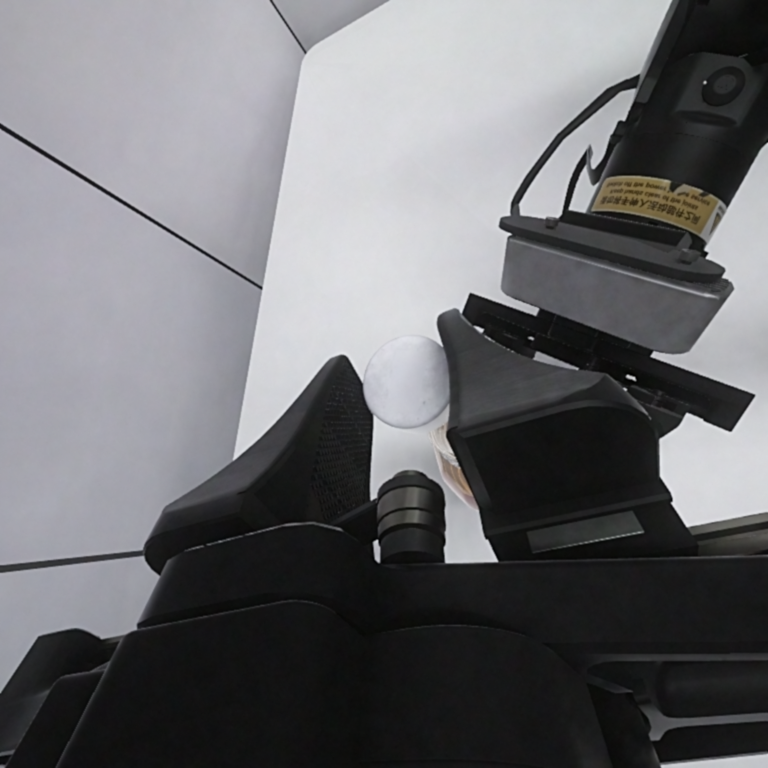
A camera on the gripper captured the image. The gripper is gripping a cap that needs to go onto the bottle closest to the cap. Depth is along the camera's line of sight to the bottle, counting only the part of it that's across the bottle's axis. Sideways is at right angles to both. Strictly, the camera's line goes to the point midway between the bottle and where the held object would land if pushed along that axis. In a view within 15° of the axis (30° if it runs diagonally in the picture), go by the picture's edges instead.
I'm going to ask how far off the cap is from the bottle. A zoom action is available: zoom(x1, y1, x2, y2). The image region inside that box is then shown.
zoom(290, 270, 510, 490)
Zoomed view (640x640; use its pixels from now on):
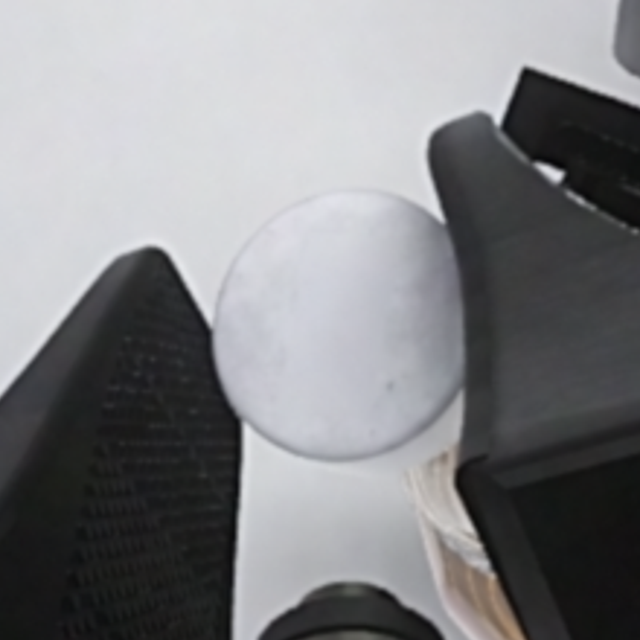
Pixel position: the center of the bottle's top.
[498, 442]
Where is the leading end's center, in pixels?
[372, 345]
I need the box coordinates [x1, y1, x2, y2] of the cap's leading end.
[251, 221, 502, 475]
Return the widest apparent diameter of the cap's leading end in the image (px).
261 px
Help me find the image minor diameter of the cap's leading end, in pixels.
243 px
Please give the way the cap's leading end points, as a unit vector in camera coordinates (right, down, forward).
[0.37, 0.24, 0.90]
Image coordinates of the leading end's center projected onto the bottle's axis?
[478, 432]
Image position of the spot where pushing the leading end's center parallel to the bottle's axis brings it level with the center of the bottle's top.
[394, 359]
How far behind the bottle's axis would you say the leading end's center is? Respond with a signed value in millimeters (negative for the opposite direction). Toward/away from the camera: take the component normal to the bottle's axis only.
16
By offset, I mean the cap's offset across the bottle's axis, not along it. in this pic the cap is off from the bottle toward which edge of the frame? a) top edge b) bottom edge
a
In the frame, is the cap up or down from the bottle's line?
It's up from the line in the frame.
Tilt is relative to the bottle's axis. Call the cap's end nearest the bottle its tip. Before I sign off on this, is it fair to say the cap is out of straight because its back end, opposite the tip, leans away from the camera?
No
